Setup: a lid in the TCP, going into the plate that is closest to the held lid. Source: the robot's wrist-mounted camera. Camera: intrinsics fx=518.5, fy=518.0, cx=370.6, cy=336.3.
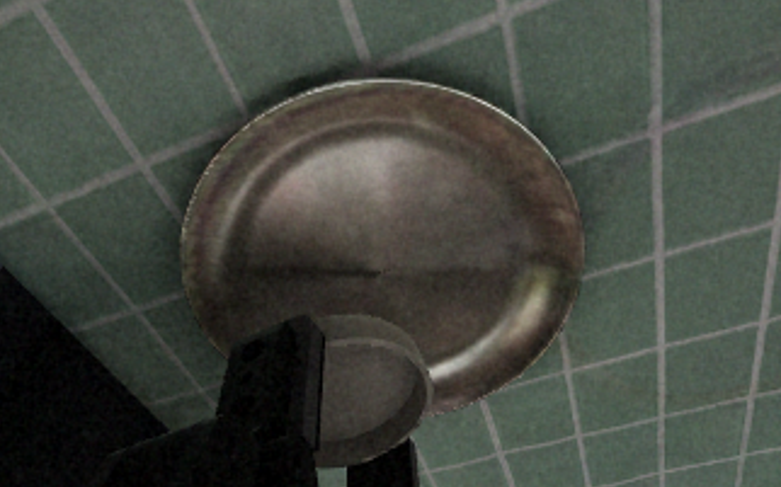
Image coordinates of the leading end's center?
[338, 383]
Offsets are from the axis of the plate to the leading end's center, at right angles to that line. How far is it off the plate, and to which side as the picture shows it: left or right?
13.2 mm to the left
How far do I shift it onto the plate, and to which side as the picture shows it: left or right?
13.2 mm to the right
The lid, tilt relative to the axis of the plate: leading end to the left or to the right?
left
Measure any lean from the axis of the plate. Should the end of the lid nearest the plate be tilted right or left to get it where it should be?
right
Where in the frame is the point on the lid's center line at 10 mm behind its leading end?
[344, 407]
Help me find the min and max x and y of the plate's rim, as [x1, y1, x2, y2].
[187, 89, 573, 419]
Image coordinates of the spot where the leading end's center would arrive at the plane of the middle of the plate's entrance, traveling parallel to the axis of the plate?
[342, 308]
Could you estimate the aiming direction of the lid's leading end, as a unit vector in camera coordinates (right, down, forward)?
[-0.23, -0.62, 0.75]
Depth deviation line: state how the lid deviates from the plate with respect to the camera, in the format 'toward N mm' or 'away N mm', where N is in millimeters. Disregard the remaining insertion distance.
away 6.6 mm
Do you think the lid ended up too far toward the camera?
No
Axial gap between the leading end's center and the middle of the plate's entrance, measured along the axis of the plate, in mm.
38.2 mm
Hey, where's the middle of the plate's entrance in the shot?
[379, 293]
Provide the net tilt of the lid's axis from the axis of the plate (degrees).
13
